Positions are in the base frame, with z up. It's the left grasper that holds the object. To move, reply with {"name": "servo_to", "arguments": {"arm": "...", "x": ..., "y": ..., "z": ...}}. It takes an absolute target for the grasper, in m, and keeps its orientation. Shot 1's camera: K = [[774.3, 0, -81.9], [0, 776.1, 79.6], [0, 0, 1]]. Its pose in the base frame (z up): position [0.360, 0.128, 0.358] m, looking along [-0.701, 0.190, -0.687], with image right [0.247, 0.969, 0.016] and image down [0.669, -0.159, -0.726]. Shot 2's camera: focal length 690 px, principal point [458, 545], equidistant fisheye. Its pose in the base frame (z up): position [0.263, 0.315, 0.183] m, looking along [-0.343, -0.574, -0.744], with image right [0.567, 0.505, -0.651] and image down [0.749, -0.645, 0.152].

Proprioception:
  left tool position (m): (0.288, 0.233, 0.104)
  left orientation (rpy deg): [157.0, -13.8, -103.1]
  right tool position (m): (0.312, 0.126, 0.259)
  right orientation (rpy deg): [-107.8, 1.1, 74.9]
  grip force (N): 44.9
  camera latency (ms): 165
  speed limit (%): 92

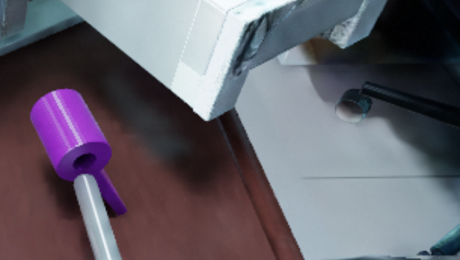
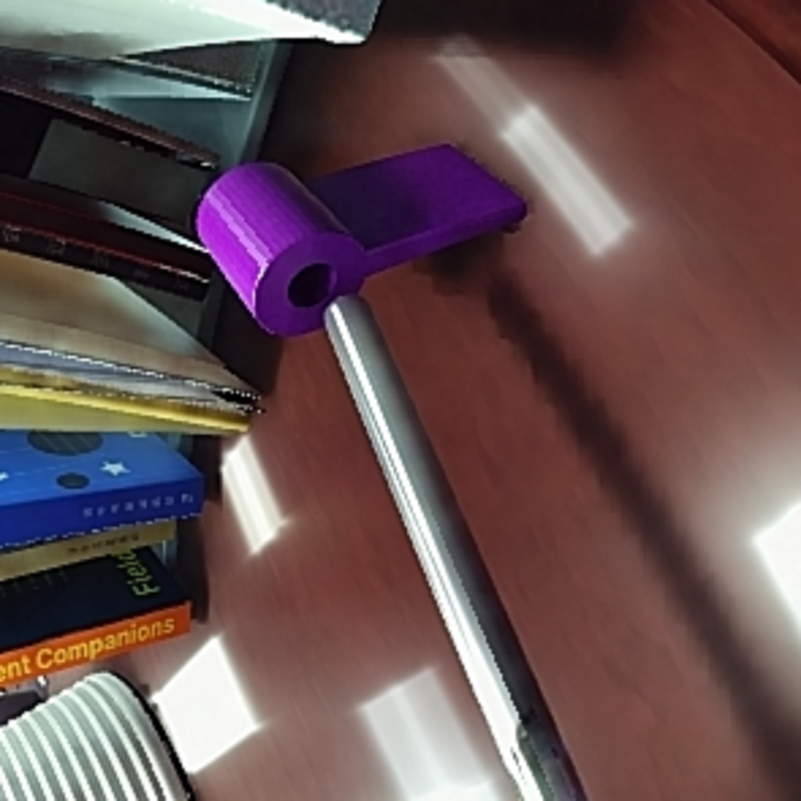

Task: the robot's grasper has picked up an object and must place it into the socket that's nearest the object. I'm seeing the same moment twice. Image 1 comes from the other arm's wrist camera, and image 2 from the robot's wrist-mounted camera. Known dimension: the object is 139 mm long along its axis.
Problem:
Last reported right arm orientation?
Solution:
[-107.8, 1.1, 74.9]
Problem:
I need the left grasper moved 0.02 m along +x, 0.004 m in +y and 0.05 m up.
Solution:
{"name": "servo_to", "arguments": {"arm": "left", "x": 0.308, "y": 0.237, "z": 0.154}}
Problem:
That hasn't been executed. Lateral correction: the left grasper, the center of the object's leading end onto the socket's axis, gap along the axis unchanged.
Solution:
{"name": "servo_to", "arguments": {"arm": "left", "x": 0.288, "y": 0.234, "z": 0.110}}
